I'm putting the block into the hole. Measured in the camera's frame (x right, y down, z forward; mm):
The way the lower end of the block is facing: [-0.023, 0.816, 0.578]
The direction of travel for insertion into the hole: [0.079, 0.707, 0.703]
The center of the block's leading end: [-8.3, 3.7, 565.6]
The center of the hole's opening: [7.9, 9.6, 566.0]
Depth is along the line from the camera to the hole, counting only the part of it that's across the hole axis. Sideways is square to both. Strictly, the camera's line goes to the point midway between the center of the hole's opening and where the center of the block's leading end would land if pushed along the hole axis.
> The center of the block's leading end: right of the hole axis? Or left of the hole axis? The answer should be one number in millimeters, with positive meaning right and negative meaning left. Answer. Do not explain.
-15.5
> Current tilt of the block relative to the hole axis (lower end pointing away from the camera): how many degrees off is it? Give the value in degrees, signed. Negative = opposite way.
-9
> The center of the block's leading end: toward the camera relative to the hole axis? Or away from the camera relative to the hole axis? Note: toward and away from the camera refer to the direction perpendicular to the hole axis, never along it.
away
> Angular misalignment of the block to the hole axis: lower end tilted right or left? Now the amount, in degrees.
left, 7 degrees
